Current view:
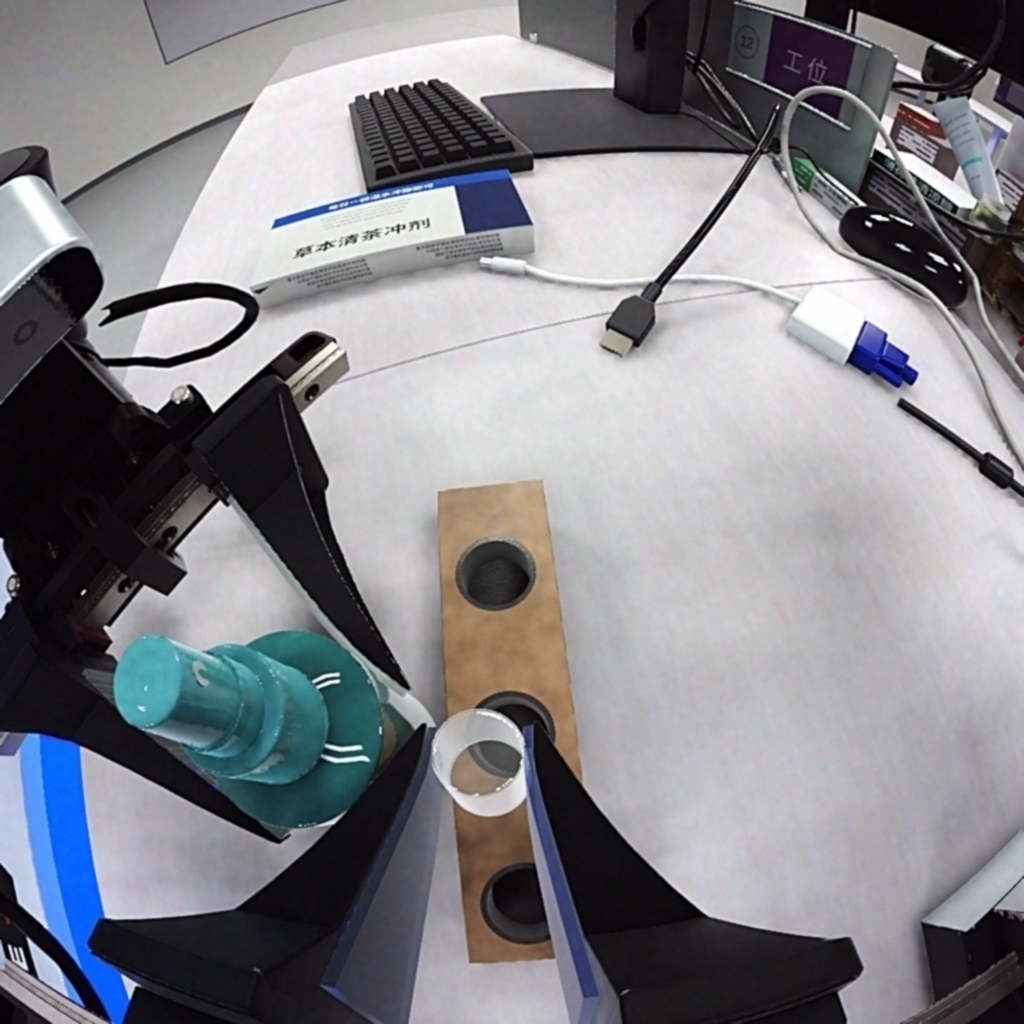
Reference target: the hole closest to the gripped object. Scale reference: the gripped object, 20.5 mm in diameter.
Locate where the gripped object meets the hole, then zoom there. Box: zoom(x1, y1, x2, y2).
zoom(420, 650, 650, 880)
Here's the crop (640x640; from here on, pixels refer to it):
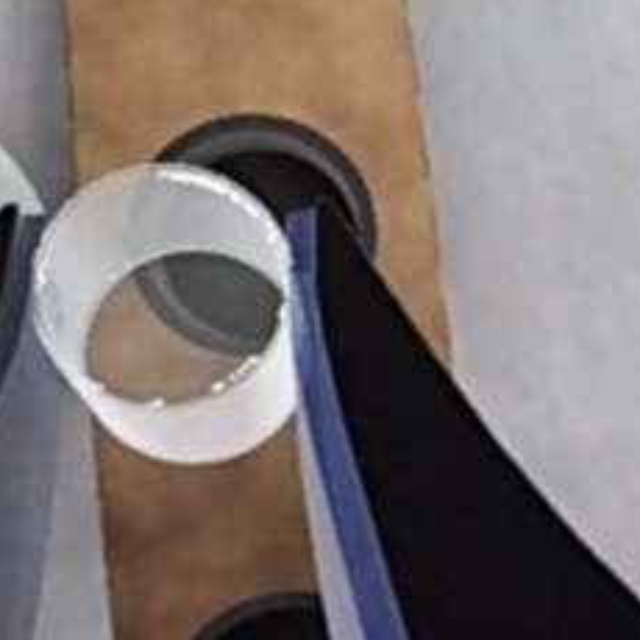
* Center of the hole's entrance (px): (250, 234)
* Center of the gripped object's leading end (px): (193, 351)
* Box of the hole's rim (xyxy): [142, 130, 360, 340]
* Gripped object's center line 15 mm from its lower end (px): (174, 314)
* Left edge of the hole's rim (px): (142, 233)
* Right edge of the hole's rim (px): (360, 233)
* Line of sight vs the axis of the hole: 6 deg
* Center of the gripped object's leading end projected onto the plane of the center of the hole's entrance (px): (209, 350)

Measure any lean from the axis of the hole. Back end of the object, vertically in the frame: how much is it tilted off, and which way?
12°, up

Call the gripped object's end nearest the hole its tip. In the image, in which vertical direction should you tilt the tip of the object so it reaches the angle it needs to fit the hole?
Up

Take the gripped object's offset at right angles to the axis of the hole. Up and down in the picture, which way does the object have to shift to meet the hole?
Up

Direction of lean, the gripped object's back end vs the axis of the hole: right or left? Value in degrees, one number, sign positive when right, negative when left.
0

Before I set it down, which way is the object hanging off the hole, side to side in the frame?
Left

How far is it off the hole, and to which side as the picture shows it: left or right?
4.1 mm to the left
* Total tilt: 12 deg
